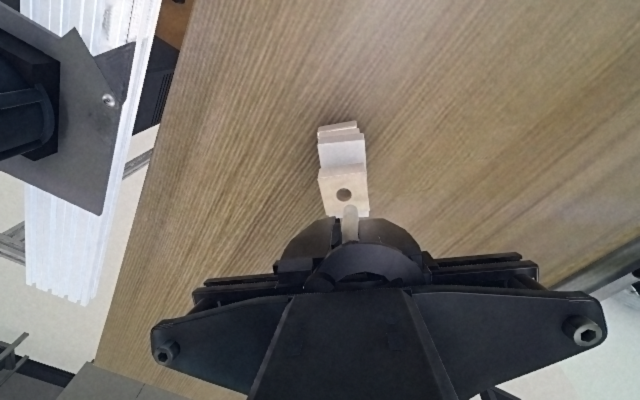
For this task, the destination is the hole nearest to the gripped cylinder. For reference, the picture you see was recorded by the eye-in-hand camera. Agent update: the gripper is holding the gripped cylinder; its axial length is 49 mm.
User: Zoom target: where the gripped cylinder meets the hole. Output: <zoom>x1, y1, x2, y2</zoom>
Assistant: <zoom>290, 160, 390, 260</zoom>
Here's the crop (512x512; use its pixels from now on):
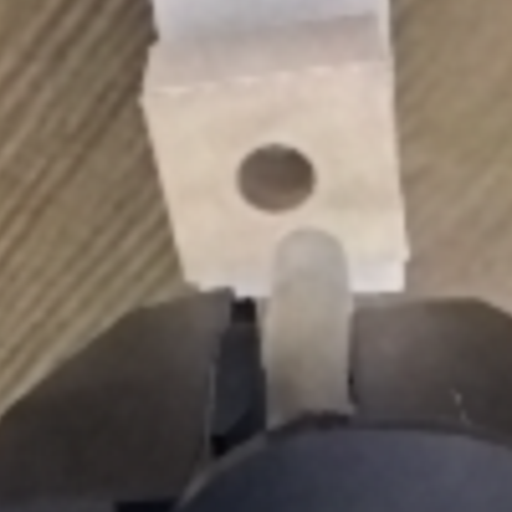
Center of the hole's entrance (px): [275, 180]
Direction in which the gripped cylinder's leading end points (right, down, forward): [0.10, -0.27, 0.96]
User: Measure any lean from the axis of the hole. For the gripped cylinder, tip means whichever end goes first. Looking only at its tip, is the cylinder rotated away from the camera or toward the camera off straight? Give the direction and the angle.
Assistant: Away from the camera, 16°
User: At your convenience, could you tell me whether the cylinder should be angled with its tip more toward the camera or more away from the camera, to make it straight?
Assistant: Toward
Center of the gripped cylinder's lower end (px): [308, 263]
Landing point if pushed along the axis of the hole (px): [306, 181]
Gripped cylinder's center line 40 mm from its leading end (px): [315, 412]
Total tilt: 16 degrees
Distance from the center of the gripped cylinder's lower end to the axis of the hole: 3.9 mm
